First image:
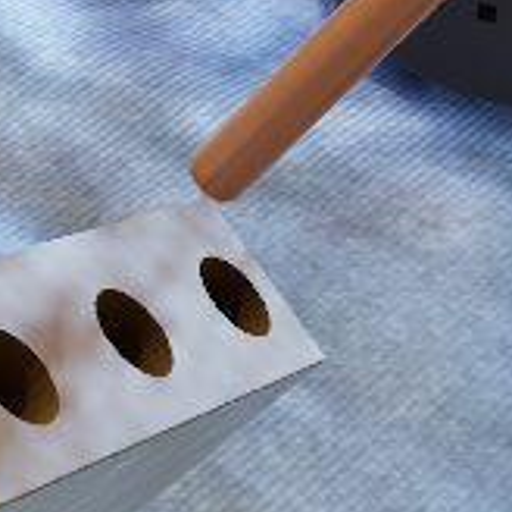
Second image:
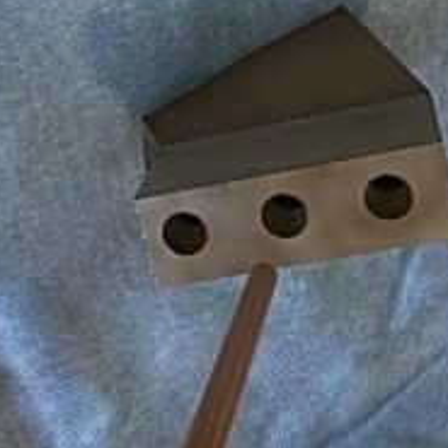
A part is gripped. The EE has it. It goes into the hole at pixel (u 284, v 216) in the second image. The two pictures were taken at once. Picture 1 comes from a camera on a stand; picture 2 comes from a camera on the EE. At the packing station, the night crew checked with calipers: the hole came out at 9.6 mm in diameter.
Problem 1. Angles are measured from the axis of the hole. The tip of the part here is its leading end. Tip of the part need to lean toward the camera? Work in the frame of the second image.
No
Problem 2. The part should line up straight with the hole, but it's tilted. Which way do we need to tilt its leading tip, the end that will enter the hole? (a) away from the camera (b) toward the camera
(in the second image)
a
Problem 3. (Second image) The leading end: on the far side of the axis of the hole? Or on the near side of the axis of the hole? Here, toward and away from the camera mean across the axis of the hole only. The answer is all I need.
Far side
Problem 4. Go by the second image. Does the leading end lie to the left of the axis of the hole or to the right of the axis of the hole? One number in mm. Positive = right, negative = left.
-2.0
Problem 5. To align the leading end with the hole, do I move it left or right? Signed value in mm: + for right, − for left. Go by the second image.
2.0
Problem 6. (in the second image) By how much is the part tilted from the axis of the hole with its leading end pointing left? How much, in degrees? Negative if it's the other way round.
-5
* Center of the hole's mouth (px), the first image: (134, 332)
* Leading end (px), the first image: (205, 187)
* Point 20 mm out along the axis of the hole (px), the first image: (289, 200)
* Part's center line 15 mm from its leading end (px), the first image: (320, 73)
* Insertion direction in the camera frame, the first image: [-0.65, 0.62, 0.44]
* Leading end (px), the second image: (265, 272)
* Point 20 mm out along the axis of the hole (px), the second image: (279, 251)
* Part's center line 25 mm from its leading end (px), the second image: (242, 338)
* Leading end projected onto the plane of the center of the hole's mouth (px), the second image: (268, 251)
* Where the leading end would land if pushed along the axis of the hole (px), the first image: (117, 264)
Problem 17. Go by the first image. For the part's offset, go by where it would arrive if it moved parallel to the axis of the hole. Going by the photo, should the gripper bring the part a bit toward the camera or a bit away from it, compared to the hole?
A bit toward the camera, 6.2 mm.
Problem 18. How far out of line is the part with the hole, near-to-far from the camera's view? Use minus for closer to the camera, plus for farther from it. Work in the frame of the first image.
+6.2 mm
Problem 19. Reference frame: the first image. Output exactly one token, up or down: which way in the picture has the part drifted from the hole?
up
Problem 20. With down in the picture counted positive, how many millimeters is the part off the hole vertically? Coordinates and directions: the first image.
-5.7 mm
